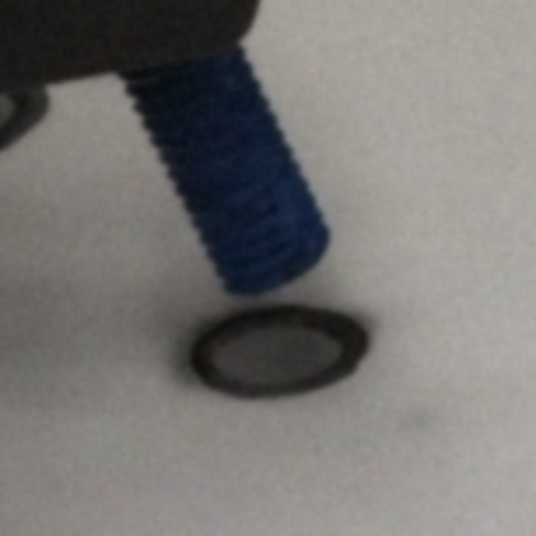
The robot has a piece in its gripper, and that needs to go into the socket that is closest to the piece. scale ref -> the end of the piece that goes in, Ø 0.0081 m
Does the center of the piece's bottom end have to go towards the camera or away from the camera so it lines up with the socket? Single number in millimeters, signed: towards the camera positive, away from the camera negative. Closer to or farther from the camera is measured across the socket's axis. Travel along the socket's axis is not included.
4
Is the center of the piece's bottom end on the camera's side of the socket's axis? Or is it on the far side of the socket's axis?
far side
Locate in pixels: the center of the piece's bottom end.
[278, 262]
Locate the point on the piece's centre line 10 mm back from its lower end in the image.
[217, 136]
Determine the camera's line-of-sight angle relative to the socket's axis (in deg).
59
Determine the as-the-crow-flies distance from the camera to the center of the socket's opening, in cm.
18.1 cm
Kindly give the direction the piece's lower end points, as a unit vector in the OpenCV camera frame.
[0.33, 0.80, 0.50]
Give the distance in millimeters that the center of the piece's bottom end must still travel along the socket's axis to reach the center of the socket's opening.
4 mm
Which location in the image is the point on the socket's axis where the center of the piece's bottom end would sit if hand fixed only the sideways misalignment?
[271, 292]
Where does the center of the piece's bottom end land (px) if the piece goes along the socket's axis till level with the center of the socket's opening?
[283, 318]
